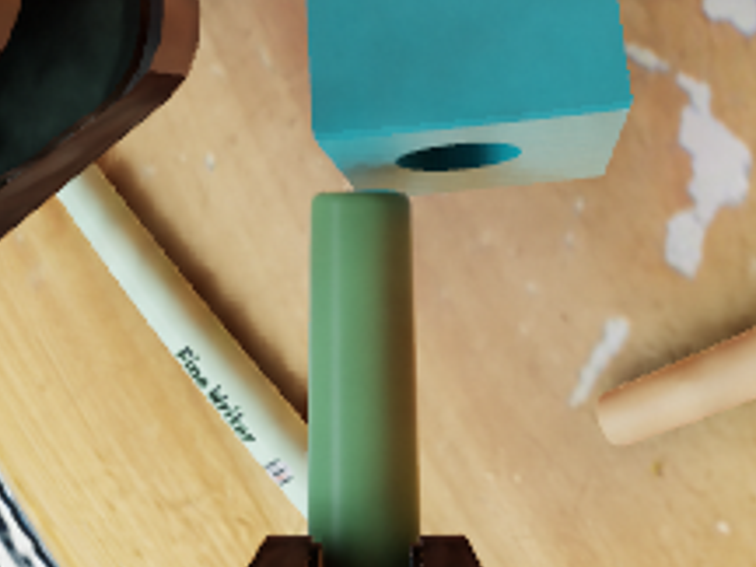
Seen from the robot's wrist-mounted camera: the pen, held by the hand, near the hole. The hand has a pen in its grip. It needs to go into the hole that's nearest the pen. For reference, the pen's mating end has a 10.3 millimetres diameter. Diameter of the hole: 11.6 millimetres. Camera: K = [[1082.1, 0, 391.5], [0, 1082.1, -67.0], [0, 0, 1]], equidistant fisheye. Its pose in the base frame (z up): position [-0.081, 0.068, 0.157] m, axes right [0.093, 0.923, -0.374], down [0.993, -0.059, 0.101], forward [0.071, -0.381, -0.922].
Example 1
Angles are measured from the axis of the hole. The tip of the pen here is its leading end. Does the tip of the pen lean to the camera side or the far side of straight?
It leans to the camera side, by 9°.
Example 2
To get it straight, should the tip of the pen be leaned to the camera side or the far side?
Lean it 9° to the far side.
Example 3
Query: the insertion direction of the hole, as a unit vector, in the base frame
[-0.88, -0.17, -0.44]
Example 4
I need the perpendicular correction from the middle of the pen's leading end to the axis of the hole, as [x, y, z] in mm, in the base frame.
[-0.7, 9.1, -2.0]
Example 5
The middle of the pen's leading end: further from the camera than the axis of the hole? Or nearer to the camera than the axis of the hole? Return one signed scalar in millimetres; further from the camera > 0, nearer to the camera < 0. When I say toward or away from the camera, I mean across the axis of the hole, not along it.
1.8
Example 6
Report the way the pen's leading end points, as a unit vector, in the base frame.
[-0.94, -0.05, -0.34]
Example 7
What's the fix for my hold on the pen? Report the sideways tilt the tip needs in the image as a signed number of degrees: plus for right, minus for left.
-4°
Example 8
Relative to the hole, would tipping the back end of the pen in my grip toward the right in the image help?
Yes
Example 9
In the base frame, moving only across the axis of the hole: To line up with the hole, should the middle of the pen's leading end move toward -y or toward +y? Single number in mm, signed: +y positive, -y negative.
9.1
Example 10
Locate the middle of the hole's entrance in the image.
[458, 157]
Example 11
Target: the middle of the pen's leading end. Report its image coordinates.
[360, 191]
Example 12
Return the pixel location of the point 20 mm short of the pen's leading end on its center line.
[362, 404]
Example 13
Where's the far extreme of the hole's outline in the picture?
[456, 170]
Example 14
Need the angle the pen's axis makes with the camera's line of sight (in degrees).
88
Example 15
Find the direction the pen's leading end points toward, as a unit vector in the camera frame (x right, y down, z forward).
[-0.01, -0.96, 0.27]
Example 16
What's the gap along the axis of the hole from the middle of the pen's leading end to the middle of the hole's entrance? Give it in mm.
2.1 mm
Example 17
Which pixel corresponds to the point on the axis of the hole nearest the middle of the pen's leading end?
[460, 179]
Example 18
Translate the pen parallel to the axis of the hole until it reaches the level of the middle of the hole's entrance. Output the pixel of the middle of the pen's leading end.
[359, 169]
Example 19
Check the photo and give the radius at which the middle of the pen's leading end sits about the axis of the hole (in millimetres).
9.3
